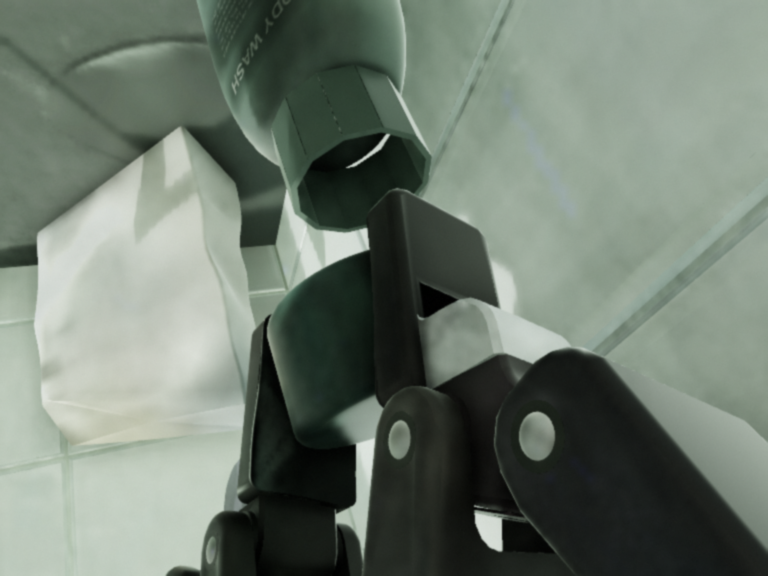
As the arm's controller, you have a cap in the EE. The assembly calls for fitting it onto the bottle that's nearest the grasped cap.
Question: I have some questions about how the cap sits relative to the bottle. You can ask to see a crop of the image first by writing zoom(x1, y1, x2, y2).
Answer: zoom(50, 30, 520, 500)
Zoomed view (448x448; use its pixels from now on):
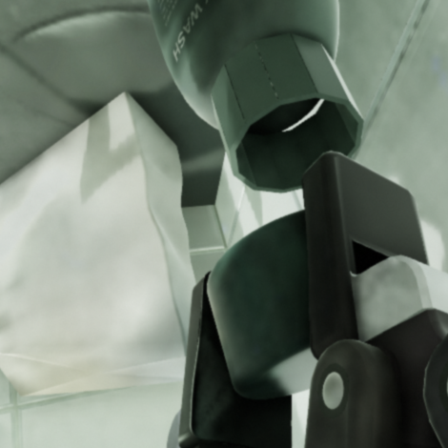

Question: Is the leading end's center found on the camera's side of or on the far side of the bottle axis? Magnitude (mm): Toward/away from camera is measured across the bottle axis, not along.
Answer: camera's side, 5 mm

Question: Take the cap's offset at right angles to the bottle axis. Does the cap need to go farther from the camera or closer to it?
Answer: Farther from the camera, by 5 mm.

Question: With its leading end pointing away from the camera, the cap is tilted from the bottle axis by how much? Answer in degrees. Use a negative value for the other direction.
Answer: -6

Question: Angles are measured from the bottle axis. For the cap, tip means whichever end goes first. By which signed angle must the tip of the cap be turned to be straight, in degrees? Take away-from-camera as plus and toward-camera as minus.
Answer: +6°

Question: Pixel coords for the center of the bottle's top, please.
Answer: (297, 148)

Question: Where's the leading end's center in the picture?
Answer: (293, 252)

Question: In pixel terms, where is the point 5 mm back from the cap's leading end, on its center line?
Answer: (301, 274)

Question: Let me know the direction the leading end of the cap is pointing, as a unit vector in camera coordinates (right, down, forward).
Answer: [-0.33, -0.86, 0.40]

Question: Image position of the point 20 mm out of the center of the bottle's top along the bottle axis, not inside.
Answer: (325, 214)

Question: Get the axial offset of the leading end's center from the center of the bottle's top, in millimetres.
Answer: 29 mm

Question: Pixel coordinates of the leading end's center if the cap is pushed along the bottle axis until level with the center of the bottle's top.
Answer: (256, 150)

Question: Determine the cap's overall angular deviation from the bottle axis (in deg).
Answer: 6°
